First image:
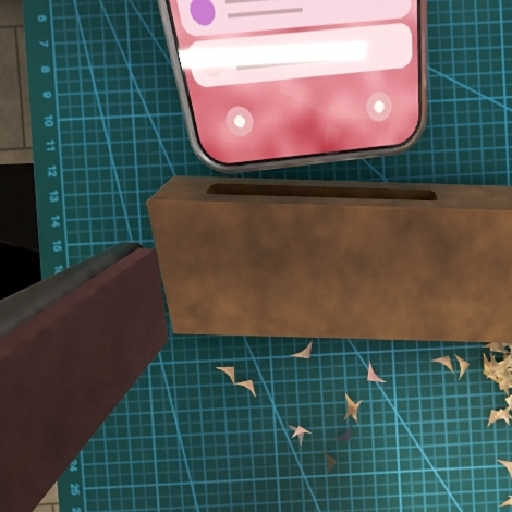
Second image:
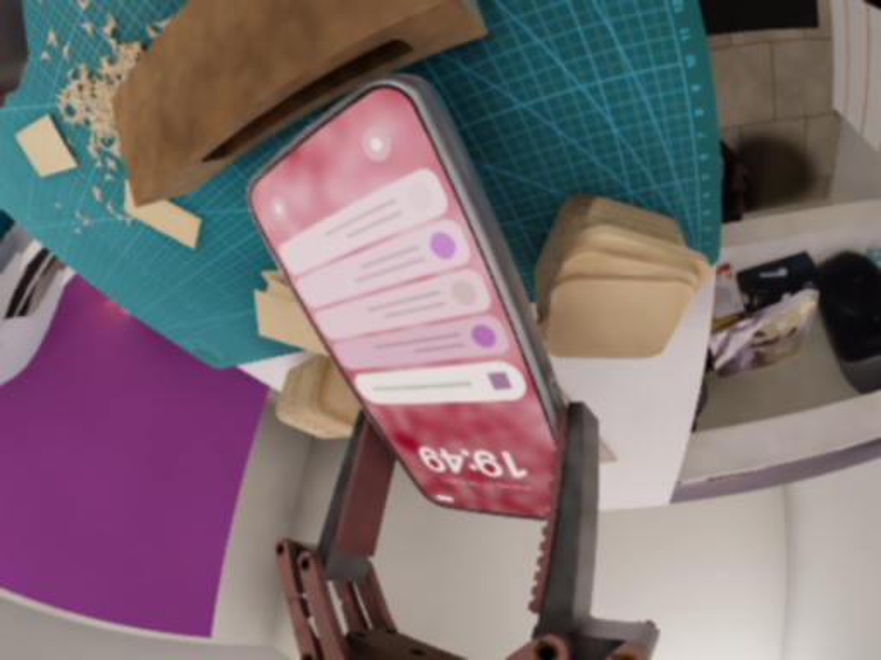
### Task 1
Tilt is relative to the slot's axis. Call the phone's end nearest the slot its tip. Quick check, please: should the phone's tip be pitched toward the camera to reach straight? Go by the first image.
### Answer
No

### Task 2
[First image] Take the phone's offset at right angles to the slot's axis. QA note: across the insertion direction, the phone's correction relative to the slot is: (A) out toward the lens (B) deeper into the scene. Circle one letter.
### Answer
A

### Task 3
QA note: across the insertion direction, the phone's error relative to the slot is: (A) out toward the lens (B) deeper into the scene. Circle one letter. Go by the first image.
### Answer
B

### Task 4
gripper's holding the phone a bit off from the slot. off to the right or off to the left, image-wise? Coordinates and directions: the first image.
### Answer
to the left

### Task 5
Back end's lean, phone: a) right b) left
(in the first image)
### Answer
b
